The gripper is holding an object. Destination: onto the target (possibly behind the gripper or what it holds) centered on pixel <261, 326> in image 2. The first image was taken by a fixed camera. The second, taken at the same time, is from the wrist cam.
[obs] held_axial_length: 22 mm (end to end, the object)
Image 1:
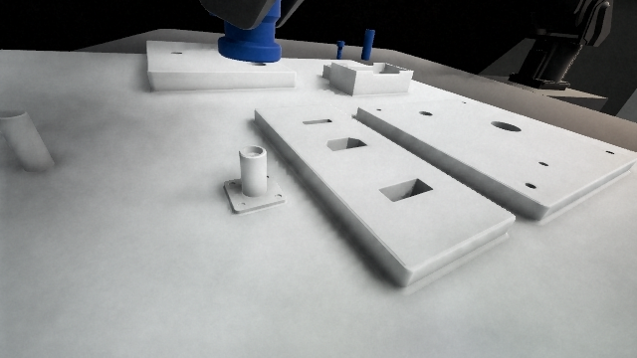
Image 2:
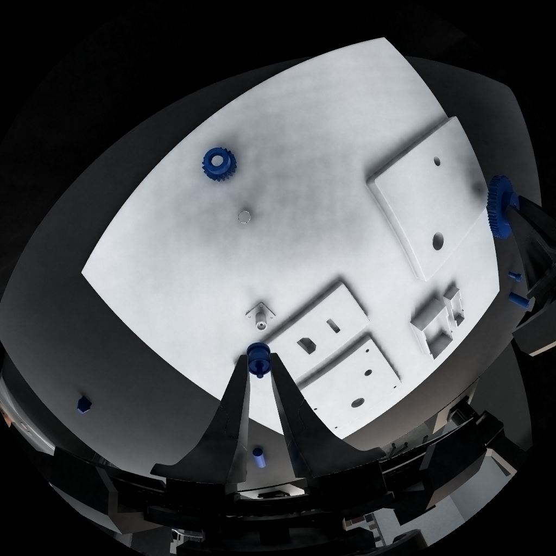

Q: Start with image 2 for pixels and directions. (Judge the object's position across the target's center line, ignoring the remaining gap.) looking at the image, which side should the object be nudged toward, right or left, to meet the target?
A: right
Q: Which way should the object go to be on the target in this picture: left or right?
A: right
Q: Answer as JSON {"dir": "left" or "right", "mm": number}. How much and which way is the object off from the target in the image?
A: {"dir": "left", "mm": 3.2}
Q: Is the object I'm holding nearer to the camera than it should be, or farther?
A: It's farther than it should be.
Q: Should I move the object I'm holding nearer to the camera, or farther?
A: I should move it nearer.
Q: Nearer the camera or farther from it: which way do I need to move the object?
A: Nearer the camera.
